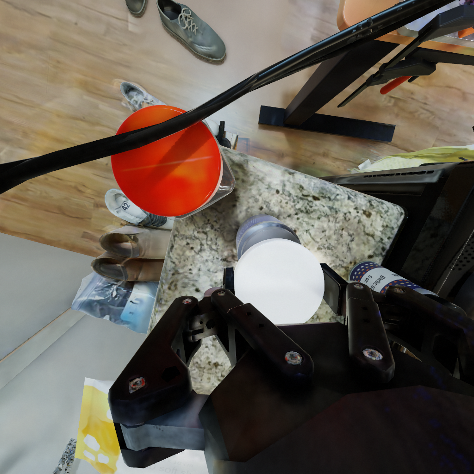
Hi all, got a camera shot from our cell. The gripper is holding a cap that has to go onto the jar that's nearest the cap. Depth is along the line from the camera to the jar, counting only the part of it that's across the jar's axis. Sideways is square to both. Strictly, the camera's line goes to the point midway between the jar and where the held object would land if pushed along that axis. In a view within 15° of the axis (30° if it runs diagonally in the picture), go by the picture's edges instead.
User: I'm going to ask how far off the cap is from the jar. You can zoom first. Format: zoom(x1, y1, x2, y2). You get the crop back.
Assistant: zoom(190, 190, 340, 340)
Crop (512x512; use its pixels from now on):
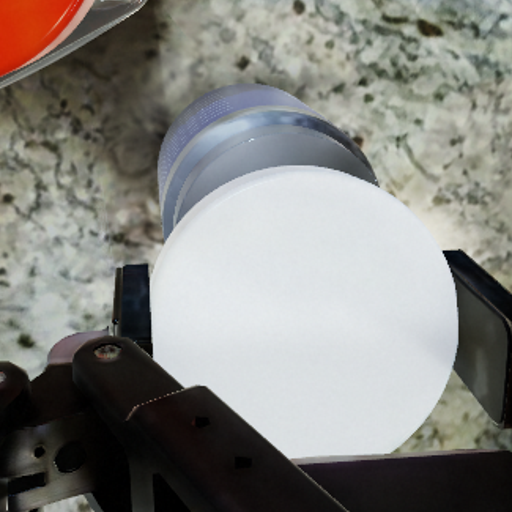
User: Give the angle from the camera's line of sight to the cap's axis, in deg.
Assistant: 18 degrees
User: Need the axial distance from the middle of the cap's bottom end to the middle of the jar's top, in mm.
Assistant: 35.8 mm
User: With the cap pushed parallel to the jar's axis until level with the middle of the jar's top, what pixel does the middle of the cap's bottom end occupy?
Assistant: (265, 254)
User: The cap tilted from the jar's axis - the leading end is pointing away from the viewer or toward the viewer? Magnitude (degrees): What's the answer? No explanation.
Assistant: Away, 10 degrees
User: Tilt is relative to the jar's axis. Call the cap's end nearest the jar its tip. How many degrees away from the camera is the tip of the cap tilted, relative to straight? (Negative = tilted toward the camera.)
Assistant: 10°
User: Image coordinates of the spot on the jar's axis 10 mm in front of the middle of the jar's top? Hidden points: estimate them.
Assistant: (290, 251)
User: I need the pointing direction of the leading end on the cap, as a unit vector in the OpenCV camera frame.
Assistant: [-0.01, -0.05, 1.00]
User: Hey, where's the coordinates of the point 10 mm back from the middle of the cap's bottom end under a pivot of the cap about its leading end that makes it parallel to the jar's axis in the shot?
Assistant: (304, 335)
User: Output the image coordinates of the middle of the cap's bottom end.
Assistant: (293, 313)
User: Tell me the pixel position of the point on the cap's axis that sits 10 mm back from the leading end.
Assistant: (303, 326)
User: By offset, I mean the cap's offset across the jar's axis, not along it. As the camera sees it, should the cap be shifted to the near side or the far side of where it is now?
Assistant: the near side
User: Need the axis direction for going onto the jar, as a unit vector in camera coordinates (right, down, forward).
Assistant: [-0.03, -0.23, 0.97]
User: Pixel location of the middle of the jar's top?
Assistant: (282, 238)
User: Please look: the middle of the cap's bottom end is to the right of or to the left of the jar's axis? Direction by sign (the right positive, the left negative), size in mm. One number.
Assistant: -6.1
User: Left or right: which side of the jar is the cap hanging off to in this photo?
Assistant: left
